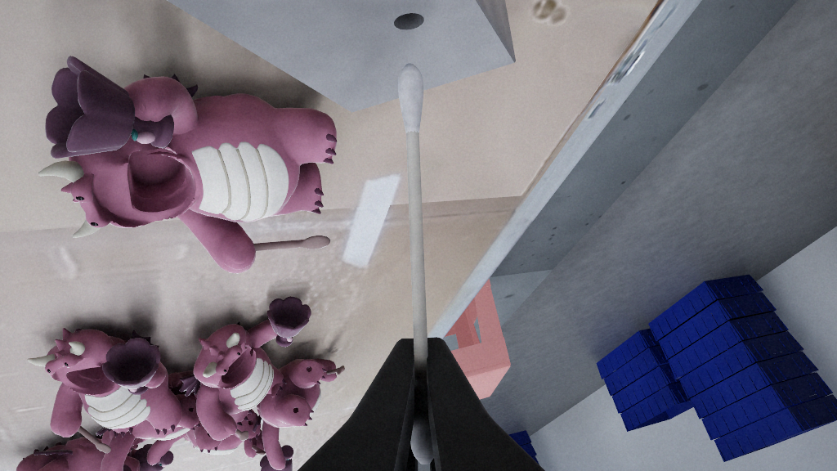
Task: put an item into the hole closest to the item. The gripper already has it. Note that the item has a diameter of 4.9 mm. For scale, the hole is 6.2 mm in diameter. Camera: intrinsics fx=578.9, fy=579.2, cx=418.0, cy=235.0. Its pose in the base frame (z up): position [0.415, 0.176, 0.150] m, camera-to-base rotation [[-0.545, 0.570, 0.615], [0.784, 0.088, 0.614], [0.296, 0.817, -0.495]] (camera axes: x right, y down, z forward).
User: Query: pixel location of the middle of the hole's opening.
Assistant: (409, 21)
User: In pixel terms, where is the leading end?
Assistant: (409, 64)
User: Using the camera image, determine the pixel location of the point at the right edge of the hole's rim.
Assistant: (424, 19)
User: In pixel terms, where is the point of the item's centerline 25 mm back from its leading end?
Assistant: (414, 190)
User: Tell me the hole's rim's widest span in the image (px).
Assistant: 30
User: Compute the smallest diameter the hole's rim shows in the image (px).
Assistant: 16
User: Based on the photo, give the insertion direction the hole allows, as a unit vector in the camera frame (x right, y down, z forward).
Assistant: [-0.14, -0.98, 0.17]
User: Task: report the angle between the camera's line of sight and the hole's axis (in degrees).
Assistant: 60
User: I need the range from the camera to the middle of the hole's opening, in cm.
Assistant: 12.6 cm
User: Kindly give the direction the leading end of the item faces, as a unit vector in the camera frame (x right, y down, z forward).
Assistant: [-0.04, -0.98, 0.18]
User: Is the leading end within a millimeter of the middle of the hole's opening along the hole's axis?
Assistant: no
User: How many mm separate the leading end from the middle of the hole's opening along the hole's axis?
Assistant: 11.6 mm
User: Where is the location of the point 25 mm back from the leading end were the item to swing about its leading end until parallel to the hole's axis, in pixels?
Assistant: (427, 189)
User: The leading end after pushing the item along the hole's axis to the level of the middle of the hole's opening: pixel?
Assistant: (402, 9)
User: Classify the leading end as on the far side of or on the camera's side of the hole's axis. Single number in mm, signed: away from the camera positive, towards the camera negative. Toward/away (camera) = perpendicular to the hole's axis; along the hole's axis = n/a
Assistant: -4.9
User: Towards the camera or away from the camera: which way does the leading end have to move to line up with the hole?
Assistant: away
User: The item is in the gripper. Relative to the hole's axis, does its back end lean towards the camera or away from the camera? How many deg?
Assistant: 1° towards
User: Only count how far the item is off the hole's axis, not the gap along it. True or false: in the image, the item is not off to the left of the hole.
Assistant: False
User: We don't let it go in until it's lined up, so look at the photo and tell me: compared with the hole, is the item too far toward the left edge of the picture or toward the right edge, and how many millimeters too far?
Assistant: Toward the left edge, 1.0 mm
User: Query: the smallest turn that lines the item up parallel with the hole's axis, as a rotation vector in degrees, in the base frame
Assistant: [-4, -3, 2]
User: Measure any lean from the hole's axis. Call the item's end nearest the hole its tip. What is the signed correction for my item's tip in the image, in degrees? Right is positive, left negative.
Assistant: -5°
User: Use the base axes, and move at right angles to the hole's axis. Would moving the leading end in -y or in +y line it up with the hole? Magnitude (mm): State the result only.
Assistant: 4.0 mm +y
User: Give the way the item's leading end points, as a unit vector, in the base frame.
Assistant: [-0.43, -0.01, -0.90]
